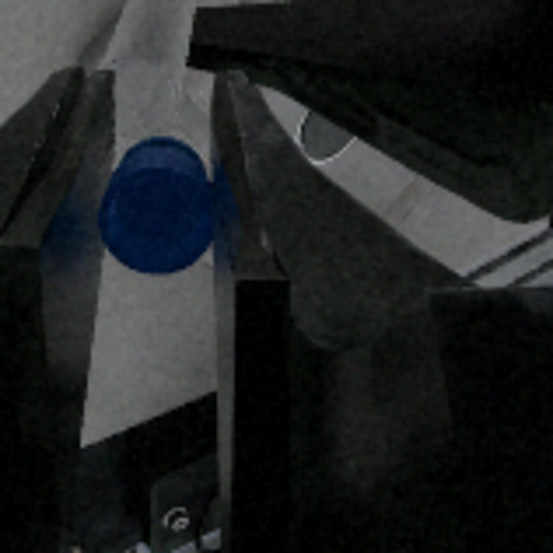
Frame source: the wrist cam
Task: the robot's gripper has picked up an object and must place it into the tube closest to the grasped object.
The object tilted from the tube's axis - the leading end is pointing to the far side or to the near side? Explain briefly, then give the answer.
If it were straight, the object would be seen about 27° from end-on
It's seen about 19° from end-on
Its rear end leans 27 - 19 = 8° to the near side, so its leading end points to the far side
Final answer: Far side
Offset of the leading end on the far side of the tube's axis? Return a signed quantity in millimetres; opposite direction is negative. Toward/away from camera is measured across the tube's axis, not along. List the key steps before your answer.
Leading end at (162, 174), tube at (135, 98)
Gap along the axis ≈ 15.6 mm
Pushed straight in, it lands at (171, 124)
Its miss has a component of 17.2 px to the far side
Scale that way ≈ 6.68 px/mm
Offset = 17.2 / 6.68 = 2.6 mm
Final answer: 2.6
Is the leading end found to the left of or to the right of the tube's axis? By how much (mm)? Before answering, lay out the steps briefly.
Leading end at (162, 174), tube at (135, 98)
Gap along the axis ≈ 15.6 mm
Pushed straight in, it lands at (171, 124)
Its miss has a component of 41.3 px right
Scale that way ≈ 7.34 px/mm
Offset = 41.3 / 7.34 = 5.6 mm
Final answer: 5.6 mm right
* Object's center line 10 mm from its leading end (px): (158, 201)
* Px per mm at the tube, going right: 7.4
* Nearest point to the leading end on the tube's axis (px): (121, 146)
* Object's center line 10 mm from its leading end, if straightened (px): (154, 212)
